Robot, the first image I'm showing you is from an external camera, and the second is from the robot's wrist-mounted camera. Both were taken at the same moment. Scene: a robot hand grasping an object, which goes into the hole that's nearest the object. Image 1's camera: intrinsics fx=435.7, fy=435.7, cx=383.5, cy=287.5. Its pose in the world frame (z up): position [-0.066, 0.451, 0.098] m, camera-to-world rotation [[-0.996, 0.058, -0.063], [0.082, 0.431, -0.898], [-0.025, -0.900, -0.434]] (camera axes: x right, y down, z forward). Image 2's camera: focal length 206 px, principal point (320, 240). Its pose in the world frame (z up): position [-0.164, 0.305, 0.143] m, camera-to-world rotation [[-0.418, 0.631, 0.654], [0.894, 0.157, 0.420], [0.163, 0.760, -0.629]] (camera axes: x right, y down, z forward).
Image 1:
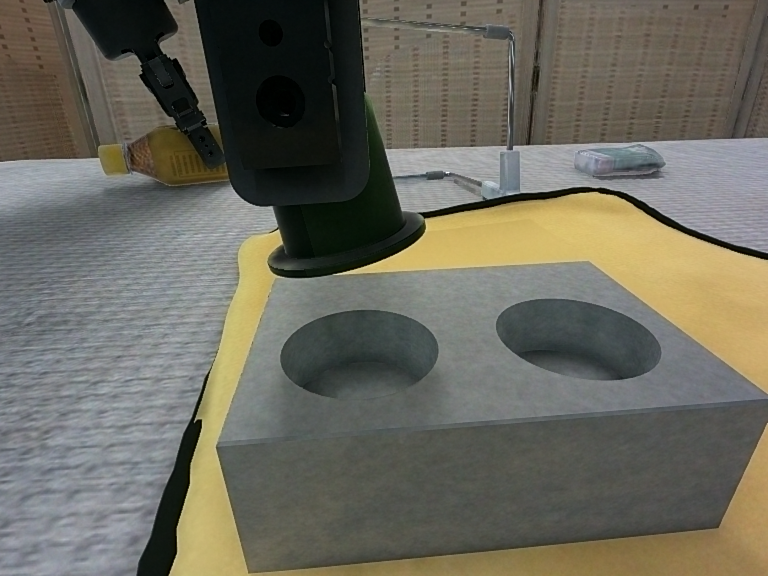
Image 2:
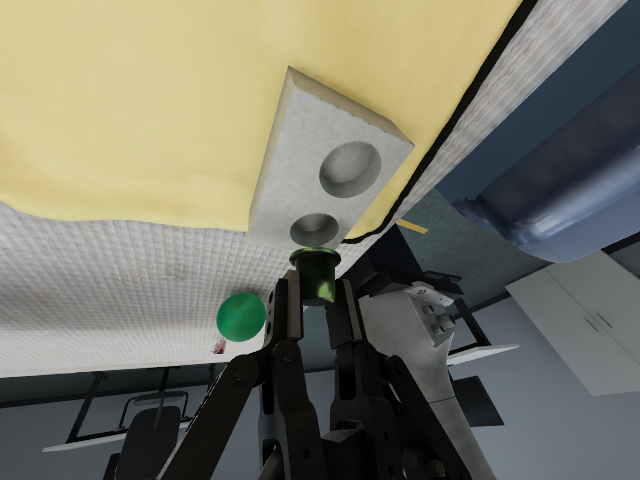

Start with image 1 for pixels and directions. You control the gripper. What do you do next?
Swing the object's rear end 11.8° right and 3.8° closer to the camera, pivoting on its leading end. Shift the object 1.3 mm right and 2.9 mm closer to the camera. Then slide it straight in.
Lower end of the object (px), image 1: (347, 245)
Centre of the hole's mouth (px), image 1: (359, 347)
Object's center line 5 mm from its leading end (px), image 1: (341, 222)
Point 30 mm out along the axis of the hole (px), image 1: (352, 223)
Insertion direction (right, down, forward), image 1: [0.02, 0.90, 0.43]
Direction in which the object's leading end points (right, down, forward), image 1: [0.23, 0.89, 0.38]
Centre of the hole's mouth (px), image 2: (314, 231)
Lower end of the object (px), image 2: (315, 258)
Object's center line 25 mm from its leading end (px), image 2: (315, 296)
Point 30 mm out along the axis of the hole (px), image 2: (321, 265)
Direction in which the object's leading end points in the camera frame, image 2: [-0.02, -0.86, 0.51]
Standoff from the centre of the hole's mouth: 24.3 mm
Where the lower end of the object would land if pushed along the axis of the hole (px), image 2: (310, 232)
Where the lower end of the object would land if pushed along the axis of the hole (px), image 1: (354, 341)
